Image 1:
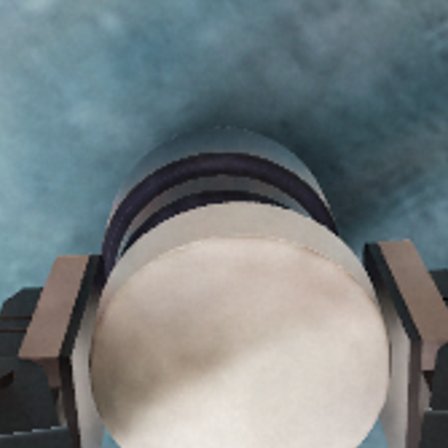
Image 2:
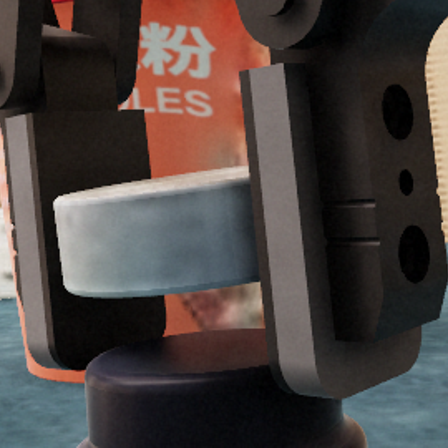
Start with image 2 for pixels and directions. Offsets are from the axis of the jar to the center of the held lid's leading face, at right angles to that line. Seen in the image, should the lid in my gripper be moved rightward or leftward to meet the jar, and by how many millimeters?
Leftward, 1.1 mm
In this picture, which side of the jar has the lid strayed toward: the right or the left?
It has strayed toward the right.
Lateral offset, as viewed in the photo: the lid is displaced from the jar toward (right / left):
Right
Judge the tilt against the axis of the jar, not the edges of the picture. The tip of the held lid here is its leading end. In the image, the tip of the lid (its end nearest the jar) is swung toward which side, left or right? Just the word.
right
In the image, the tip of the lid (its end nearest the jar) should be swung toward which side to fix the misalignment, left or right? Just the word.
left
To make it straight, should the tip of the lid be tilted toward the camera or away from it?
The tip should be tilted 2° toward the camera.
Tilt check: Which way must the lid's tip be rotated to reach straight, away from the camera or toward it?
The tip must be rotated 2° toward the camera.
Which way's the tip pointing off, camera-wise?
Away from the camera.
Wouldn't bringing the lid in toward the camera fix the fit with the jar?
No
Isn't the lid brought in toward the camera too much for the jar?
Yes
